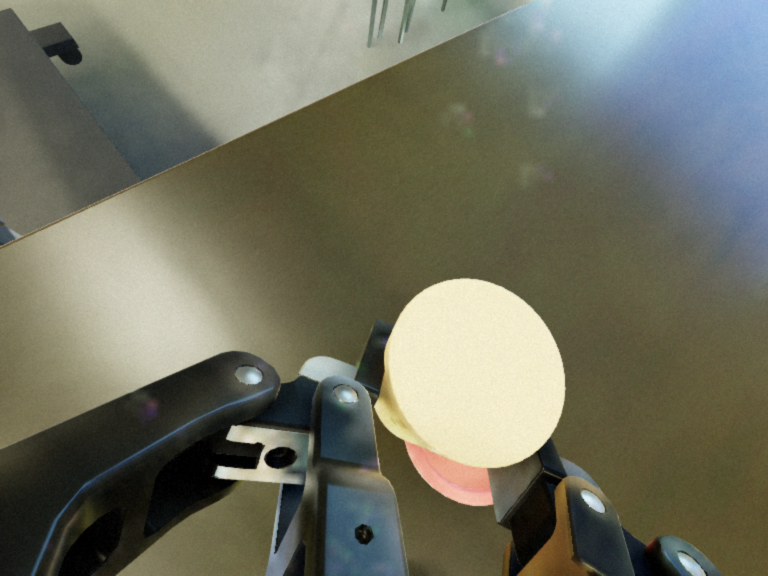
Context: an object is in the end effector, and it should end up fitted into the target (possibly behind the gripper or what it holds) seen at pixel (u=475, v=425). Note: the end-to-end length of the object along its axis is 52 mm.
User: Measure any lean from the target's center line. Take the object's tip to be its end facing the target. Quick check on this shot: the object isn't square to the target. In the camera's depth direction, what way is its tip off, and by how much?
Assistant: Toward the camera, 2°
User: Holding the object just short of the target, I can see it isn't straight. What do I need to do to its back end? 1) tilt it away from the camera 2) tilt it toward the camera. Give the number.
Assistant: 2
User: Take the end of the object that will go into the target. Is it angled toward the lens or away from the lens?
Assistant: Toward the lens
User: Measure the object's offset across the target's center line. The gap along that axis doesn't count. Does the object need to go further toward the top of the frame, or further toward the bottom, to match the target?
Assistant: Further toward the bottom
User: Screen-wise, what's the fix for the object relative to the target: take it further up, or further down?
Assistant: Take it further down on the screen.
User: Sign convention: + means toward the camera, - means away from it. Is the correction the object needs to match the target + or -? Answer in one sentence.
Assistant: The correction is -.
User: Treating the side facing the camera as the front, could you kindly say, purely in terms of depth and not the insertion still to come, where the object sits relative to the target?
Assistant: In front of it
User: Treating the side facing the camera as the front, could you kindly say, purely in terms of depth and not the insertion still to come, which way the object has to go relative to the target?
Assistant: Toward the back
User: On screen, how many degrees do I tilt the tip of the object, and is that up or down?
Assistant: 2°, up
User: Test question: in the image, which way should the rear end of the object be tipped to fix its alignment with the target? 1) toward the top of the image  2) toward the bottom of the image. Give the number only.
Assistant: 2
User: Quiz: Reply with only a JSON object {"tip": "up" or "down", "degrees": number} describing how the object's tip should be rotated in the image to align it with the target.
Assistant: {"tip": "up", "degrees": 2}
